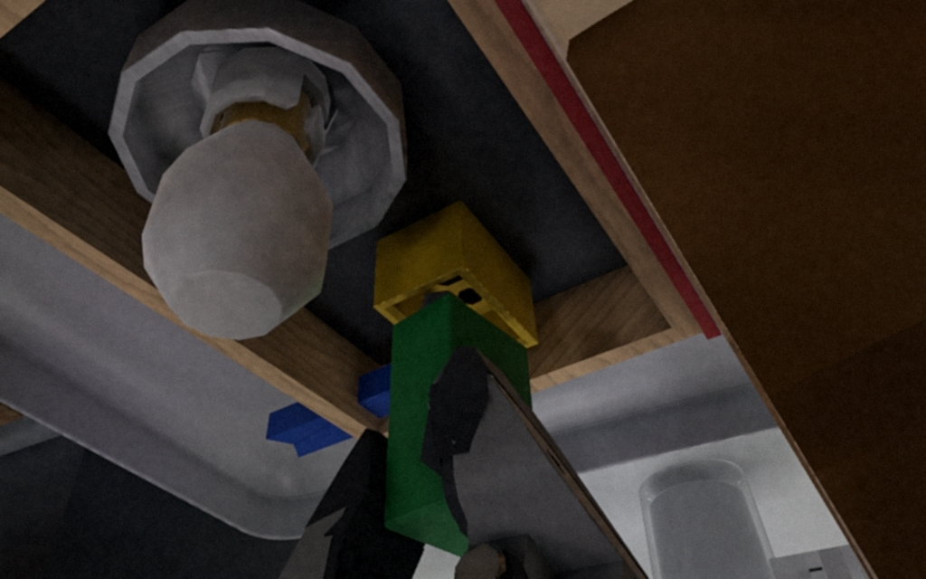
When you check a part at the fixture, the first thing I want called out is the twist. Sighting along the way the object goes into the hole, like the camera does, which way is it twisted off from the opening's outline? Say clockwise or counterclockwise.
counterclockwise
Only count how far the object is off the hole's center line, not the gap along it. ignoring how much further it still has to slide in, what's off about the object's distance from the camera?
it's too close
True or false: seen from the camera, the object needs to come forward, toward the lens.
False
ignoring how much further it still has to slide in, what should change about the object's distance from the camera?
make it farther
